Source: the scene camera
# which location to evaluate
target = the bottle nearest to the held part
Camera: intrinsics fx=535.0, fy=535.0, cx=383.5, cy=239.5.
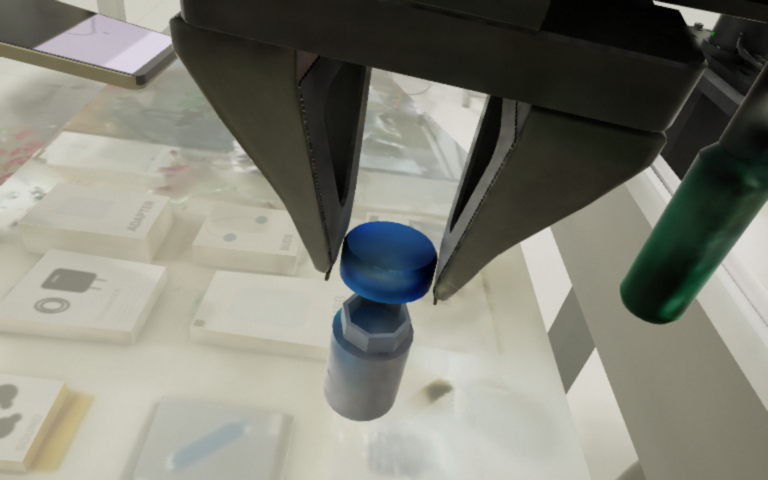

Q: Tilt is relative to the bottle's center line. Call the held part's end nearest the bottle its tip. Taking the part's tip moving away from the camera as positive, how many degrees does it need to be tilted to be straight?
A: 6.2°
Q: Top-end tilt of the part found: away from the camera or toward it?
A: The top end is tilted 6.2° away from the camera.
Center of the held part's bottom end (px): [385, 273]
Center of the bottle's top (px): [376, 311]
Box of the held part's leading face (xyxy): [339, 247, 431, 303]
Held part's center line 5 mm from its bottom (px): [388, 259]
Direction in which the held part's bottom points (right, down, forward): [-0.15, 0.84, 0.53]
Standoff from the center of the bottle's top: 15.4 mm
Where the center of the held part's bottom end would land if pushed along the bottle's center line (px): [377, 311]
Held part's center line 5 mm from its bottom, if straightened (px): [388, 260]
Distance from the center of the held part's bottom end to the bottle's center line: 0.2 mm
